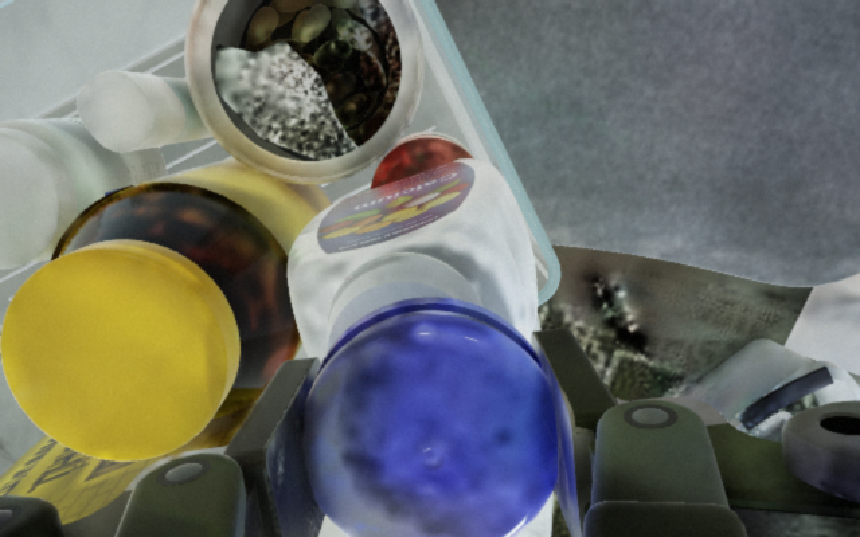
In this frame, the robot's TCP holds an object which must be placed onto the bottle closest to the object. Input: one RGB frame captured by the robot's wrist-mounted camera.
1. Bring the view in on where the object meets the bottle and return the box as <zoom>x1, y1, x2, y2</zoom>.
<zoom>230, 167, 600, 537</zoom>
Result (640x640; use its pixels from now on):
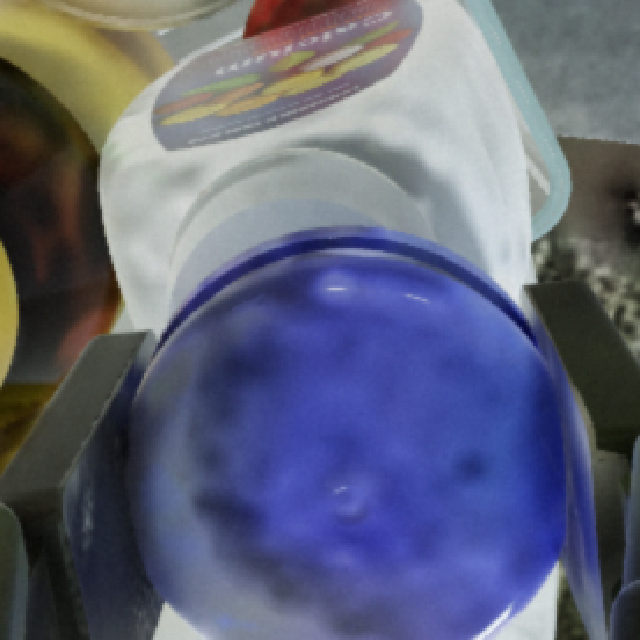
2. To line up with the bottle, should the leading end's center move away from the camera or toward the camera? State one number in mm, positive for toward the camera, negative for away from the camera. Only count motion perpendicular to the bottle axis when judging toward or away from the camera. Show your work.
Leading end at (348, 422), bottle at (301, 328)
Gap along the axis ≈ 20.7 mm
Pushed straight on, it lands at (347, 343)
Its miss has a component of 13.7 px away from the camera
Scale that way ≈ 8.29 px/mm
Offset = 13.7 / 8.29 = 1.7 mm
Answer: 1.7
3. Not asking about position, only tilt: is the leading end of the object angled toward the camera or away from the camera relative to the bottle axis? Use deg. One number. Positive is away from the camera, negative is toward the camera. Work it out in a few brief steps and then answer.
If it were straight, the object would be seen about 25° from end-on
It's seen about 26° from end-on
Its back end leans 26 - 25 = 1° away from the camera, so its leading end points toward the camera
Answer: -1
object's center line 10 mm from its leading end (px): (348, 472)
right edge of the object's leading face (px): (554, 429)
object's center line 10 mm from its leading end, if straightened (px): (349, 470)
